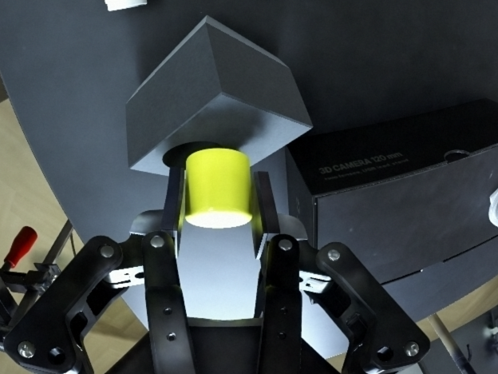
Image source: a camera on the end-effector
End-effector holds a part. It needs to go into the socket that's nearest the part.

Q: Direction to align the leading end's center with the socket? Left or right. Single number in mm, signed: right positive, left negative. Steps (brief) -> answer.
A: Leading end at (217, 162), socket at (193, 156)
Gap along the axis ≈ 7.0 mm
Pushed straight in, it lands at (215, 149)
Its miss has a component of 22.2 px right
Scale that way ≈ 2.0 px/mm
Offset = 22.2 / 2.0 = 11.1 mm
Answer: -11.1
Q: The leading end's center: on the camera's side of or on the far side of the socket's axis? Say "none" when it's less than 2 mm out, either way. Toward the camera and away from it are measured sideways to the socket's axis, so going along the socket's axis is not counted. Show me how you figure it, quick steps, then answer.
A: Leading end at (217, 162), socket at (193, 156)
Gap along the axis ≈ 7.0 mm
Pushed straight in, it lands at (215, 149)
Its miss has a component of 2.8 px towards the camera
Scale that way ≈ 0.87 px/mm
Offset = 2.8 / 0.87 = 3.2 mm
Answer: camera's side
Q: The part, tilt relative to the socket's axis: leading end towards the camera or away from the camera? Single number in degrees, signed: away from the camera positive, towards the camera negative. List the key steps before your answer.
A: Leading end at (217, 162)
20 mm back along its center line: (218, 201)
If it were straight, that would be at (226, 200)
The difference has a component of 0.3 px towards the camera
At about 0.64 px/mm, that's 0.3 / 0.64 = 0.5 mm
Its tail end leans asin(0.5 / 20) = 1° that way, so its leading end points away from the camera
Answer: +1
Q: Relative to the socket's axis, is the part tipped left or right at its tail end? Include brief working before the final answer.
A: Leading end at (217, 162)
20 mm back along its center line: (218, 201)
If it were straight, that would be at (226, 200)
The difference has a component of 7.9 px left
At about 2.18 px/mm, that's 7.9 / 2.18 = 3.6 mm
Its tail end leans asin(3.6 / 20) = 10° that way, so its leading end points right
Answer: left
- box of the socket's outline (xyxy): [162, 141, 225, 170]
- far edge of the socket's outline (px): (197, 168)
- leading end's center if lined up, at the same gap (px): (196, 169)
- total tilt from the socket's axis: 10°
